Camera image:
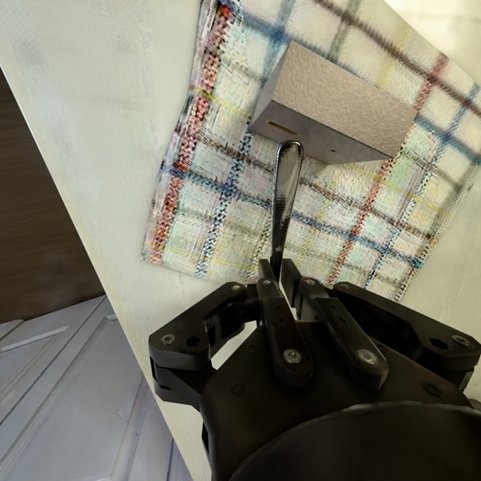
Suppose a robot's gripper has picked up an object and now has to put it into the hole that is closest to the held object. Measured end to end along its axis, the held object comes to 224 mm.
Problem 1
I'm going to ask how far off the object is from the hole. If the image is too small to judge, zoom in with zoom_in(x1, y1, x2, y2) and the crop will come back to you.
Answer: zoom_in(220, 110, 360, 250)
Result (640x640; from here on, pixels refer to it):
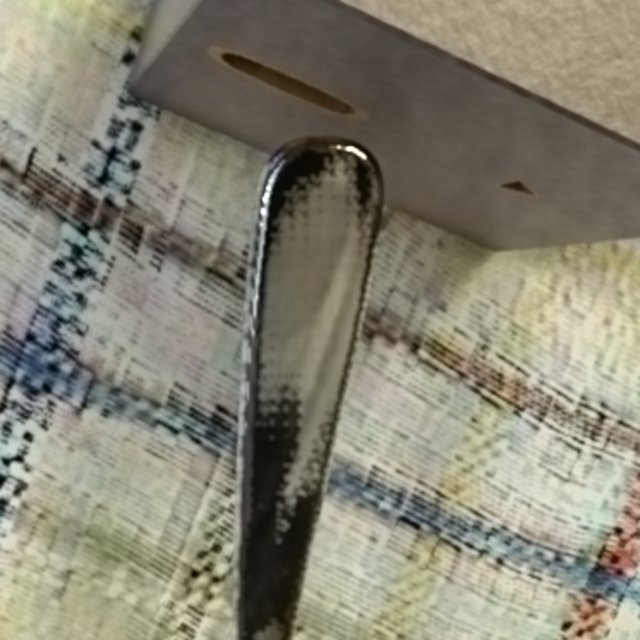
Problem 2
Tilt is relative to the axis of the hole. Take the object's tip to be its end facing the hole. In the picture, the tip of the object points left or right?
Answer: left
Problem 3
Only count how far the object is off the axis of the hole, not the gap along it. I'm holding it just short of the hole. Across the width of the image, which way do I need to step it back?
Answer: To the left.
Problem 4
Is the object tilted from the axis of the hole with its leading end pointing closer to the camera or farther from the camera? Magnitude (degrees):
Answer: 9.2 deg closer
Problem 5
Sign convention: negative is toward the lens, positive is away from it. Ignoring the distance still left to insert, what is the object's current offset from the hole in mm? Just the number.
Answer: 1
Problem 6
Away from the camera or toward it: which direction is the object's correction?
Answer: Toward the camera.
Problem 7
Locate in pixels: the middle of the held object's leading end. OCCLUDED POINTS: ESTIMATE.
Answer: (328, 135)
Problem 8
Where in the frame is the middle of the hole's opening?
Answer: (288, 84)
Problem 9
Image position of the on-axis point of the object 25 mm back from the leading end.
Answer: (304, 319)
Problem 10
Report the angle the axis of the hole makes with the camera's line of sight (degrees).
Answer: 73.4
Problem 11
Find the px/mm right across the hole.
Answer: 7.2
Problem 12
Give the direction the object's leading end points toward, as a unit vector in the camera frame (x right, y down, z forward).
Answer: [0.06, -0.93, -0.37]
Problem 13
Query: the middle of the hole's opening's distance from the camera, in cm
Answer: 15.1 cm
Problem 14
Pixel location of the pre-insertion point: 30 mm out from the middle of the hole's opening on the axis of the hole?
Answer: (211, 298)
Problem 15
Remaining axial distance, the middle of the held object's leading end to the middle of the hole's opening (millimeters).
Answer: 4 mm
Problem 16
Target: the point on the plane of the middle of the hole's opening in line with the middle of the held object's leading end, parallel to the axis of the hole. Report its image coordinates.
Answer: (339, 106)
